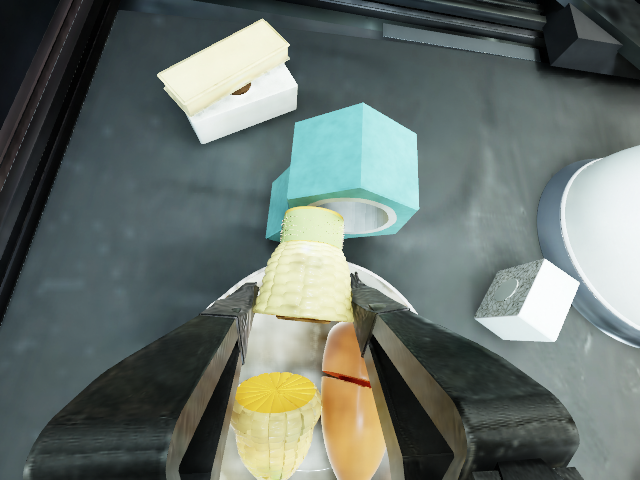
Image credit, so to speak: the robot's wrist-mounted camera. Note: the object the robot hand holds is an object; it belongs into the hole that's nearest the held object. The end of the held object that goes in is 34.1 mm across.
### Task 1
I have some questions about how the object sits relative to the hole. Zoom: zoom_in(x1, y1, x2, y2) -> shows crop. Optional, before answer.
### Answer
zoom_in(160, 120, 390, 350)
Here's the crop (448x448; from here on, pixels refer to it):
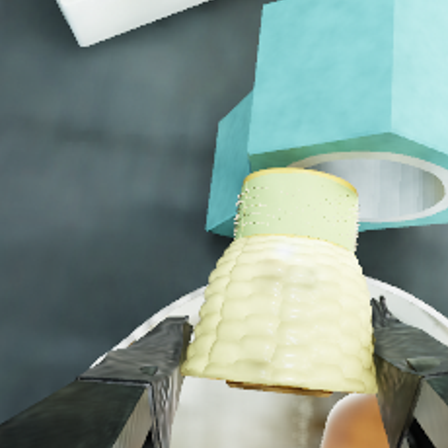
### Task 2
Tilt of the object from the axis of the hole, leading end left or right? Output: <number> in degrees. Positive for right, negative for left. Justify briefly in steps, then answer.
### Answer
Leading end at (300, 188)
30 mm back along its center line: (285, 329)
If it were straight, that would be at (289, 329)
The difference has a component of 4.4 px left
At about 5.0 px/mm, that's 4.4 / 5.0 = 0.9 mm
Its tail end leans asin(0.9 / 30) = 2° that way, so its leading end points right
So: 2
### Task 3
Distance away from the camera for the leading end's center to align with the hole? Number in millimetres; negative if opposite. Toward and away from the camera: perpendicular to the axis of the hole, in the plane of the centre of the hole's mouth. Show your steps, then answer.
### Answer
Leading end at (300, 188), hole at (366, 192)
Gap along the axis ≈ 2.0 mm
Pushed straight in, it lands at (301, 179)
Its miss has a component of 8.6 px toward the camera
Scale that way ≈ 1.73 px/mm
Offset = 8.6 / 1.73 = 5.0 mm
So: 5.0
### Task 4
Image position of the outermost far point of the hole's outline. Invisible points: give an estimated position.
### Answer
(360, 217)
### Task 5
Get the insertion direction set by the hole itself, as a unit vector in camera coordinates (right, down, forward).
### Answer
[0.07, -0.95, 0.30]
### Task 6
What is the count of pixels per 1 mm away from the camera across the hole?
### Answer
1.7
